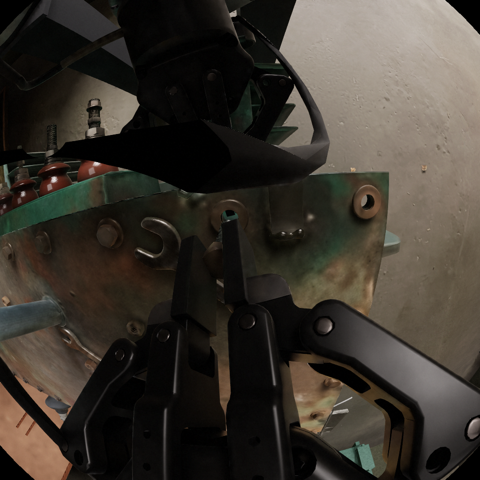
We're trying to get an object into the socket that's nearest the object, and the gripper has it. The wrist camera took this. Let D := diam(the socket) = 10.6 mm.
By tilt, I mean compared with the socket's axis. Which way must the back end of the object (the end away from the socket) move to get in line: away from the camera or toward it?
Toward it

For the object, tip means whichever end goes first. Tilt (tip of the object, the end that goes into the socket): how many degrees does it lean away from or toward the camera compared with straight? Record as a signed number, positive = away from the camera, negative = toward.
-2°

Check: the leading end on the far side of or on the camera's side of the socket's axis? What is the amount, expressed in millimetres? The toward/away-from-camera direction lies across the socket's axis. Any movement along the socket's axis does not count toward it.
Far side, 4.1 mm

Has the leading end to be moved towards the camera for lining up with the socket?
Yes
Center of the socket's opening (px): (229, 218)
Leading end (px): (227, 226)
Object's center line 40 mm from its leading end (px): (221, 257)
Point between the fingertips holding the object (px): (219, 246)
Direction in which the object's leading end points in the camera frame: [0.02, -0.39, 0.92]
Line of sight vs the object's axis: 20°
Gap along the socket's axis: 3.4 mm
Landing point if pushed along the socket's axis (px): (228, 224)
